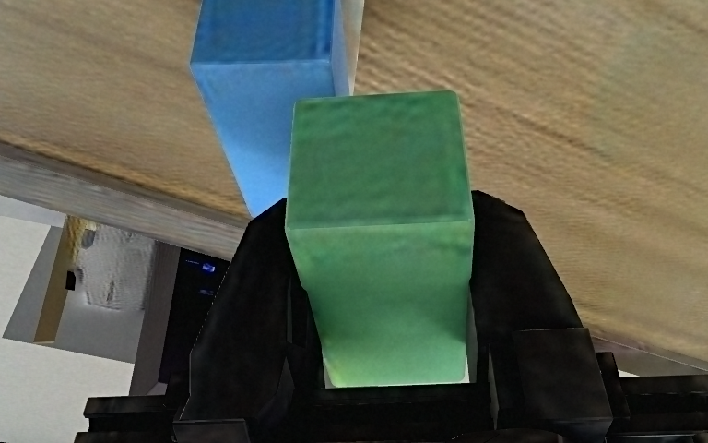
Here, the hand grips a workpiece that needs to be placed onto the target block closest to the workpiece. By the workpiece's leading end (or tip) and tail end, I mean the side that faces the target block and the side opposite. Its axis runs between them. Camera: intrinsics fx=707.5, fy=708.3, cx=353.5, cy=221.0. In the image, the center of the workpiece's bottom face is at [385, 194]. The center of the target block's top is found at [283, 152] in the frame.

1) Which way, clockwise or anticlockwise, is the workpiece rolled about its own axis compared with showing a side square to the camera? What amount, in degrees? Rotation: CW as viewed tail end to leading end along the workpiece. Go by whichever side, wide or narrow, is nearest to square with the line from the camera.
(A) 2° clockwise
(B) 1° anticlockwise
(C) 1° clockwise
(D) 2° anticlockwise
D
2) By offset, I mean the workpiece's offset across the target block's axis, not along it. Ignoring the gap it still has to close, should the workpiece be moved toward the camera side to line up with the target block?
No
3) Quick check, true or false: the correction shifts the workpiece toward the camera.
False
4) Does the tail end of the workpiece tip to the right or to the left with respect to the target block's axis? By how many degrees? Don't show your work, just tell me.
Right, 1°
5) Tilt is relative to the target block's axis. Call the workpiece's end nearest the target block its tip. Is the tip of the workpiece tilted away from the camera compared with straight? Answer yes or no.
yes
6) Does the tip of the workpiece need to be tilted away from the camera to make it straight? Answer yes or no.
no
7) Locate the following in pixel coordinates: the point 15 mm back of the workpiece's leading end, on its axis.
[387, 253]
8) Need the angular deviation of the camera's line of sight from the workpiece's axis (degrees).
51°
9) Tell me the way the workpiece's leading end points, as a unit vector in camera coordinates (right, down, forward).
[0.00, -0.79, 0.61]
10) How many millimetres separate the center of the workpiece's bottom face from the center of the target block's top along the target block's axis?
16.1 mm
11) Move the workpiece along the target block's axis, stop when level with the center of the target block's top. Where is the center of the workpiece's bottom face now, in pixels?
[385, 133]
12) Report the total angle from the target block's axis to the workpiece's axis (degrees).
7°
